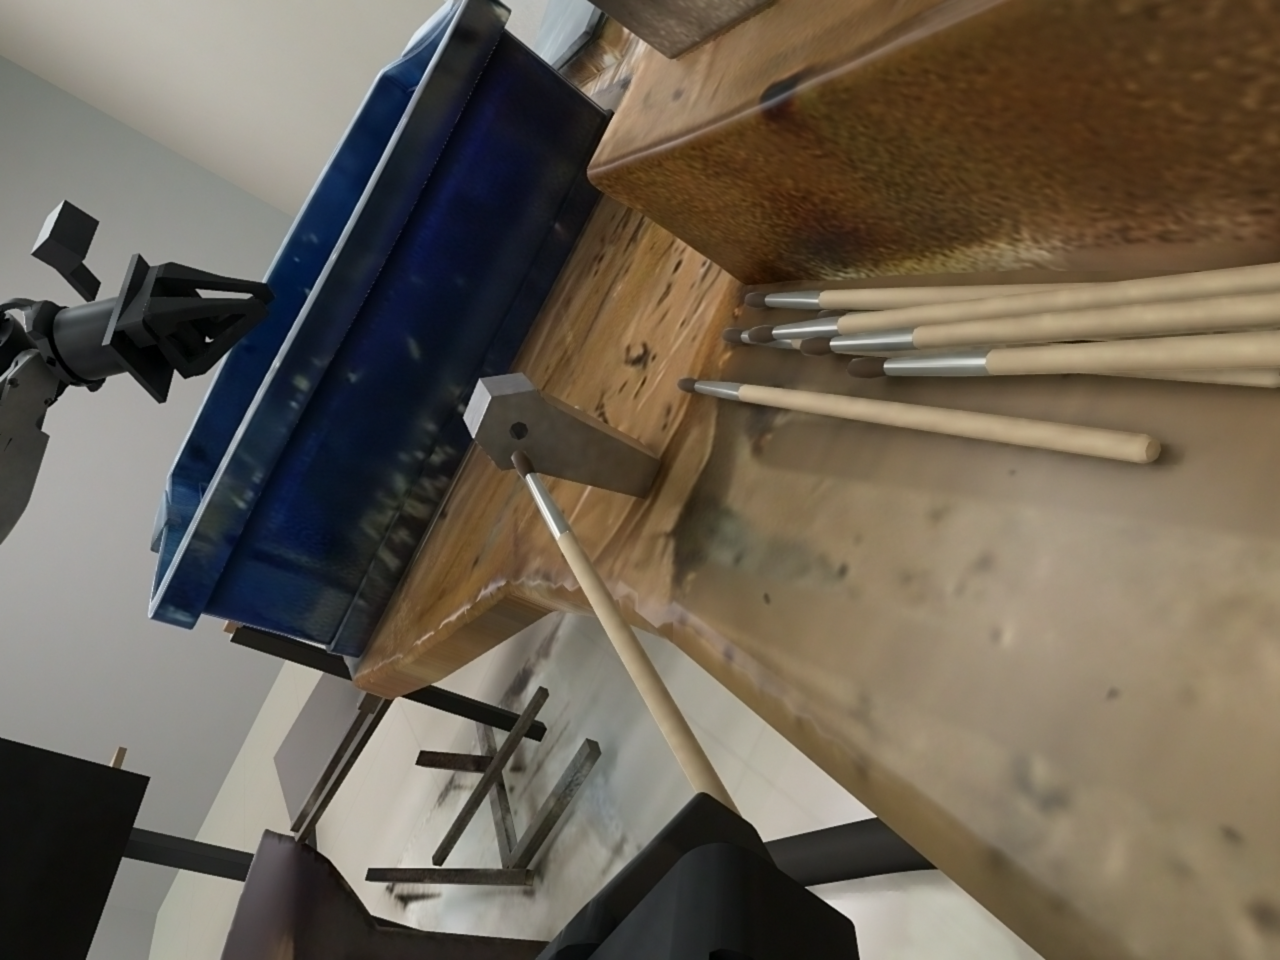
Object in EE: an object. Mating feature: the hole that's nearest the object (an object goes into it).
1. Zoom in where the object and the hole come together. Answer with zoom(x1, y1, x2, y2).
zoom(450, 400, 550, 500)
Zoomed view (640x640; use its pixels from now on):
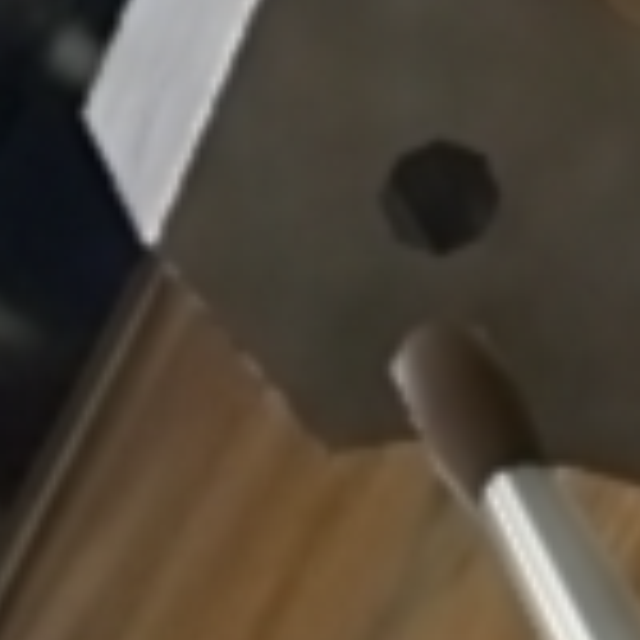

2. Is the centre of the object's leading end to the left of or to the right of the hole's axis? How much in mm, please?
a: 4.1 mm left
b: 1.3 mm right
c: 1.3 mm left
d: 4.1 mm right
a

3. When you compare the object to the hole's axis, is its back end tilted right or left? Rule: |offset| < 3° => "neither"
right

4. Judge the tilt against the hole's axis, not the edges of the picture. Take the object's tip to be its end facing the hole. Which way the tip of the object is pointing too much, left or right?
It points too much to the left.

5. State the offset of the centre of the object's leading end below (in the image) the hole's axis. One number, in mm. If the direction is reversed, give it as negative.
2.4

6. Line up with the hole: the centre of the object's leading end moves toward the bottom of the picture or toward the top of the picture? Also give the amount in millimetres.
up, 2.4 mm

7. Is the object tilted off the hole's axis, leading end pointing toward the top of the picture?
yes

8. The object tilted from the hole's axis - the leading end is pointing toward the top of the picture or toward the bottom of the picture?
up

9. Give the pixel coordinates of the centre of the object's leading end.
(421, 325)

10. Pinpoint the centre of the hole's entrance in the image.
(440, 197)

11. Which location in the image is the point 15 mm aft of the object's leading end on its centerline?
(504, 469)

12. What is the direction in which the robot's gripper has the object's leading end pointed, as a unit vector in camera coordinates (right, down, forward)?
[-0.40, -0.53, 0.75]

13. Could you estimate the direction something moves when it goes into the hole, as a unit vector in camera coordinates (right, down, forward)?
[-0.31, -0.33, 0.89]

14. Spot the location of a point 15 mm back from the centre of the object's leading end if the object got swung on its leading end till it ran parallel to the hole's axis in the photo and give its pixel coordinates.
(473, 411)

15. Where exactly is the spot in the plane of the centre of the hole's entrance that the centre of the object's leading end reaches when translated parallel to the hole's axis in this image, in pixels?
(371, 243)
